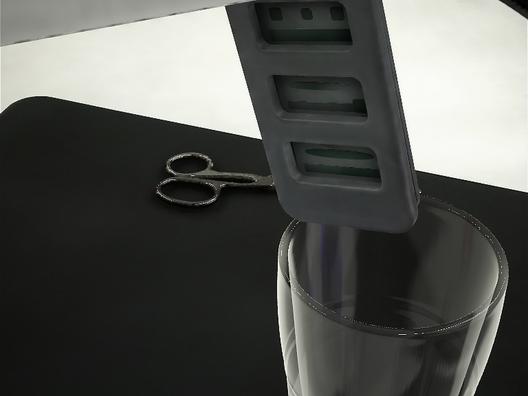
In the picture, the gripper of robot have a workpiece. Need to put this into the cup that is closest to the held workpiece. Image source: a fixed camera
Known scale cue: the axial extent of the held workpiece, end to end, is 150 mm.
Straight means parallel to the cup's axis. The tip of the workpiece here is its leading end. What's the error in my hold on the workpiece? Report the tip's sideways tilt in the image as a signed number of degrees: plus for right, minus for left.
13.9°
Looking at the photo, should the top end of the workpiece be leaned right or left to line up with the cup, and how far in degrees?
Right, 13.9°
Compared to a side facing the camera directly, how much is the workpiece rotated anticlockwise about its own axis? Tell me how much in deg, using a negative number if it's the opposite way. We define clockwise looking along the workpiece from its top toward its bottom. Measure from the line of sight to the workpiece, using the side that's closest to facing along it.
-33.9
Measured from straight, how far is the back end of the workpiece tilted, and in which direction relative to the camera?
2.0°, away from the camera
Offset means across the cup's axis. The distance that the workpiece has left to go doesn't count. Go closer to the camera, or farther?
Farther.
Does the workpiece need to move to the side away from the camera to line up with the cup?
Yes
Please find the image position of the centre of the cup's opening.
[393, 255]
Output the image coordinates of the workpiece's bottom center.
[350, 224]
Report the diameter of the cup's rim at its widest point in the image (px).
212
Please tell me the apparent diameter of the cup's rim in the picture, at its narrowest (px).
132
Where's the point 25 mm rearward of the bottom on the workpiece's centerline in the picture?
[335, 160]
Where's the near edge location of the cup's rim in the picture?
[389, 328]
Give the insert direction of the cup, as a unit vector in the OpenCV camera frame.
[0.00, 0.81, 0.58]
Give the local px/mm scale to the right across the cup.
3.0
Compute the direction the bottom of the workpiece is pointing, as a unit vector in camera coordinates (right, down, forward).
[0.24, 0.82, 0.51]
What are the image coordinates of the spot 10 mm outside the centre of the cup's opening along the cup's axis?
[395, 232]
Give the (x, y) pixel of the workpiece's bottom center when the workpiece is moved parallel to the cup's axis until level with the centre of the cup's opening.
[348, 258]
